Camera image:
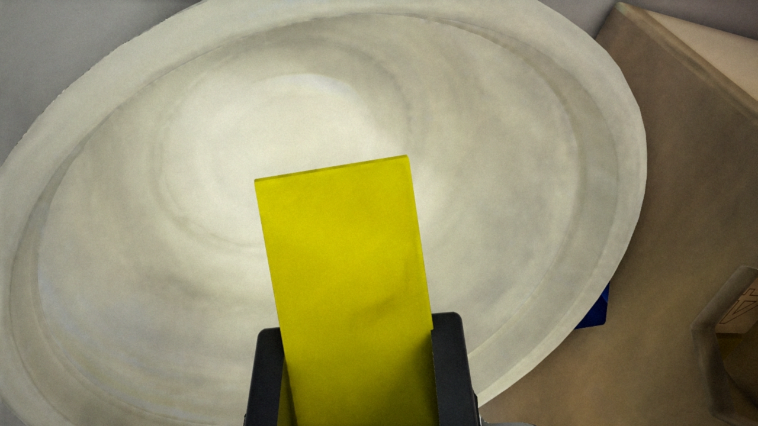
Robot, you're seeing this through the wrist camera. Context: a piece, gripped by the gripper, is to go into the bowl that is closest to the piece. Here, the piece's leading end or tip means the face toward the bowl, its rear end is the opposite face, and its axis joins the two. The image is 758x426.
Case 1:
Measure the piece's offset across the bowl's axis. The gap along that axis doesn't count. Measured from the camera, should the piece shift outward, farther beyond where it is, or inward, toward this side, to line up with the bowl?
Outward
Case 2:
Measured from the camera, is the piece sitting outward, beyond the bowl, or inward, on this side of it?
Inward
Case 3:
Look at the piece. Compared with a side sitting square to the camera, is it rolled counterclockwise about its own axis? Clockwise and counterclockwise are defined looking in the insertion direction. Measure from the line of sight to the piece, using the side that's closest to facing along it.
No
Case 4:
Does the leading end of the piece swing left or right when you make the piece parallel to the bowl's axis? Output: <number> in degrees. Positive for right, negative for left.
-5
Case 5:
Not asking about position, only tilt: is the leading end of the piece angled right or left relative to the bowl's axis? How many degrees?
Right, 5°
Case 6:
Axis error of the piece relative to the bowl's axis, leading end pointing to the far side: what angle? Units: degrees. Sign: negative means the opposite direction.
14
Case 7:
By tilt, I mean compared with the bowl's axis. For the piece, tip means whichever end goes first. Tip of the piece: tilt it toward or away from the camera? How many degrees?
Toward, 14°
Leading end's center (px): (349, 293)
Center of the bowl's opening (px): (342, 293)
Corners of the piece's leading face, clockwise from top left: (253, 178), (407, 154), (427, 386), (301, 410)
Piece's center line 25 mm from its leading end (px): (367, 374)
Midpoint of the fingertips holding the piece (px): (364, 351)
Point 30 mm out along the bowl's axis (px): (382, 398)
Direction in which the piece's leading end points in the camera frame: [-0.16, -0.49, 0.86]
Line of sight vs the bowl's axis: 50°
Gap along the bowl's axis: 11.4 mm
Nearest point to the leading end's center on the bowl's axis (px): (356, 330)
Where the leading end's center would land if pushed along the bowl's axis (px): (335, 256)
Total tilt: 15°
